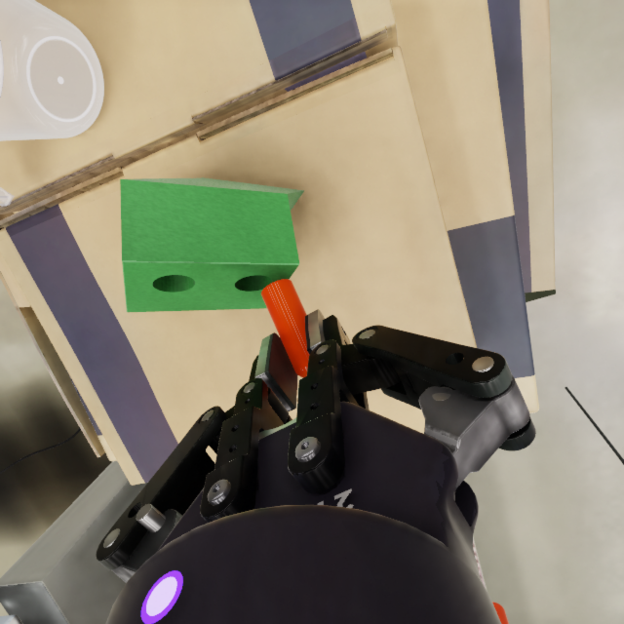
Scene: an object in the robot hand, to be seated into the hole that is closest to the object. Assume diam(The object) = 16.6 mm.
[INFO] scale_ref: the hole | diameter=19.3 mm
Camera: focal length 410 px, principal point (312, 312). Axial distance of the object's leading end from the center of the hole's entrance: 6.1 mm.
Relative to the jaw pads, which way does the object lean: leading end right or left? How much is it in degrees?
0°

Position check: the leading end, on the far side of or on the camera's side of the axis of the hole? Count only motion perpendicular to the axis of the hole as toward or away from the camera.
camera's side

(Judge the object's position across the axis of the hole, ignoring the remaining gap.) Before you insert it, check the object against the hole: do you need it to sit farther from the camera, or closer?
Farther
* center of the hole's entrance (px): (253, 283)
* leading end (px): (276, 287)
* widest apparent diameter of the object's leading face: 33 px
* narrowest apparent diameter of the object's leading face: 13 px
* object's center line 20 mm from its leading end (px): (291, 322)
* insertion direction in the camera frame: [-0.17, -0.93, 0.32]
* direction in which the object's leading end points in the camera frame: [-0.40, -0.86, 0.31]
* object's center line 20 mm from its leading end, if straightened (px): (282, 325)
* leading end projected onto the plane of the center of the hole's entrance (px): (274, 276)
